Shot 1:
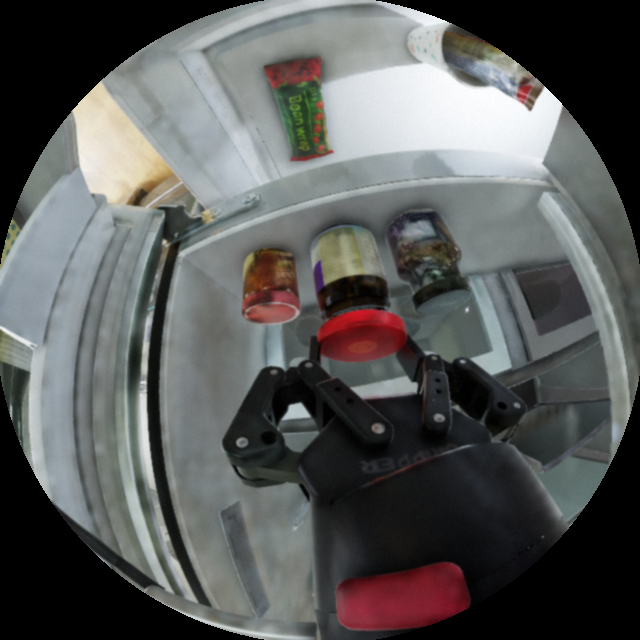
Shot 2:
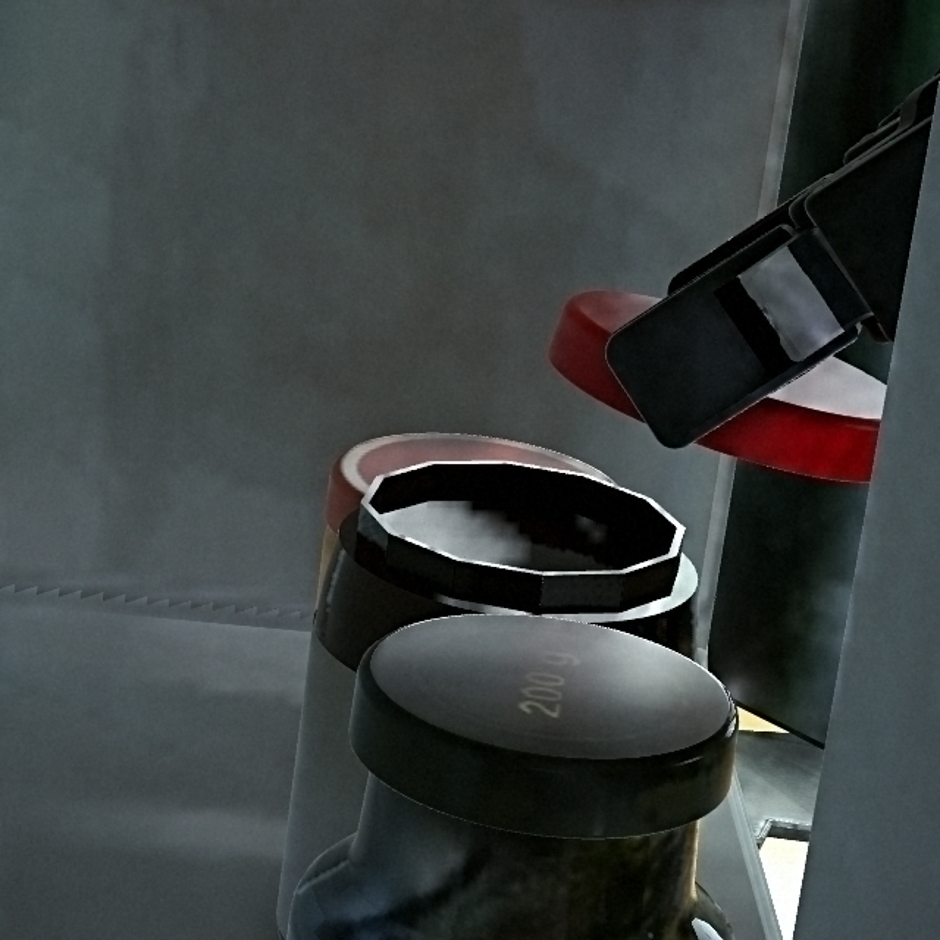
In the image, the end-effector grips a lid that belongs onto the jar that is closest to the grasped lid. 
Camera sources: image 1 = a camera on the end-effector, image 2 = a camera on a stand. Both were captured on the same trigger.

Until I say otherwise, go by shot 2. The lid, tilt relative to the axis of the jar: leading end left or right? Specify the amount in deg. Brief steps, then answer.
Leading end at [721, 412]
10 mm back along its center line: [740, 358]
If it were straight, that would be at [730, 357]
The difference has a component of 10.3 px right
At about 5.81 px/mm, that's 10.3 / 5.81 = 1.8 mm
Its back end leans asin(1.8 / 10) = 10° that way, so its leading end points left
Final answer: Left, 10°
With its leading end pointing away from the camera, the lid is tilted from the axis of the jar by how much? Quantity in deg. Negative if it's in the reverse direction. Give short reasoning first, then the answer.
If it were straight, the lid would be seen about 73° from end-on
It's seen about 78° from end-on
Its back end leans 78 - 73 = 5° away from the camera, so its leading end points towards the camera
Final answer: -5
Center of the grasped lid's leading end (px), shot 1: [361, 333]
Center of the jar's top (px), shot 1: [357, 318]
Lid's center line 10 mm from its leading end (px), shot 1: [362, 346]
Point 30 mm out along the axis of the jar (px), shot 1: [363, 351]
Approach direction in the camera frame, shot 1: [-0.12, -0.93, 0.36]
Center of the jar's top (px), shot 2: [523, 514]
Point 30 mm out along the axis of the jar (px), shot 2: [545, 352]
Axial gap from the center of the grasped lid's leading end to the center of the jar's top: 23.0 mm
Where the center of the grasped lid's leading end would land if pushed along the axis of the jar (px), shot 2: [702, 535]
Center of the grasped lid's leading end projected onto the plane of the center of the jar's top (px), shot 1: [355, 304]
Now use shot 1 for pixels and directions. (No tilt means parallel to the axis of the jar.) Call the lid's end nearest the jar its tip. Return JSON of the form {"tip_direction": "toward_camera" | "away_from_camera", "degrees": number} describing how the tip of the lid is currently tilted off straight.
{"tip_direction": "away_from_camera", "degrees": 11}
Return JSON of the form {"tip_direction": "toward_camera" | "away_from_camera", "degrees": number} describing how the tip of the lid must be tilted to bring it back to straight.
{"tip_direction": "toward_camera", "degrees": 11}
